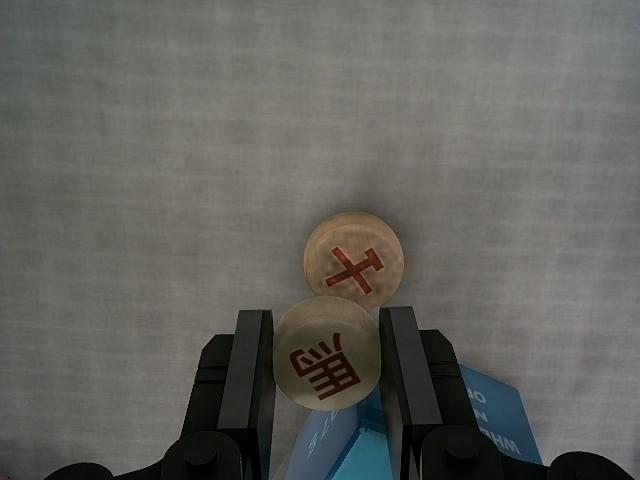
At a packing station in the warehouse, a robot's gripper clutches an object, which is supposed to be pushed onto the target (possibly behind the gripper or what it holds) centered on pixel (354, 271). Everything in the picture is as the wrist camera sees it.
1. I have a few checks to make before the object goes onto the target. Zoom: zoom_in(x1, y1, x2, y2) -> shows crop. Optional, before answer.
zoom_in(220, 200, 460, 440)
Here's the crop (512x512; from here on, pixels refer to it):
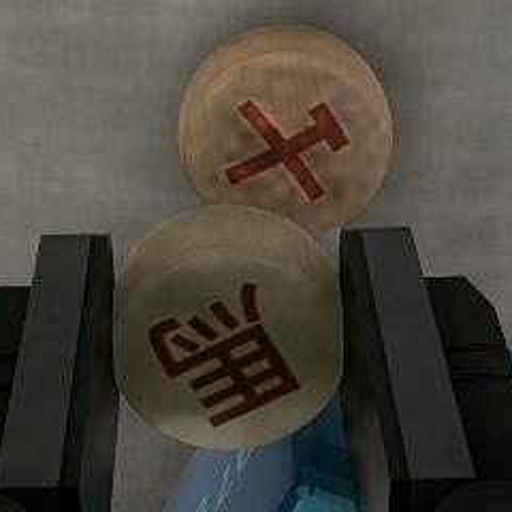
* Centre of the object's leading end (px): [226, 300]
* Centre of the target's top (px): [287, 151]
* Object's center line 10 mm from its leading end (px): [228, 353]
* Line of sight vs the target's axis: 26°
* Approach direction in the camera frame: [-0.01, -0.39, 0.92]
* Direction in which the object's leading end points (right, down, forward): [-0.01, -0.39, 0.92]
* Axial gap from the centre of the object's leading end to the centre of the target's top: 15.8 mm
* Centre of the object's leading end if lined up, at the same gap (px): [295, 216]
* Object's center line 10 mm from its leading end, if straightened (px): [228, 352]
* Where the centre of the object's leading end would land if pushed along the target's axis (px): [224, 229]
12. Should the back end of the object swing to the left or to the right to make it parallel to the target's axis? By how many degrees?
0°
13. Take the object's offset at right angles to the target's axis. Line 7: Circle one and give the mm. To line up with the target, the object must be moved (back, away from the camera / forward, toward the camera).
Forward, toward the camera, 9.6 mm
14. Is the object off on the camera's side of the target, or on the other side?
the other side
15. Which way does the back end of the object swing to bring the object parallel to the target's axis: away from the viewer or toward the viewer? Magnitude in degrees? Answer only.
0°
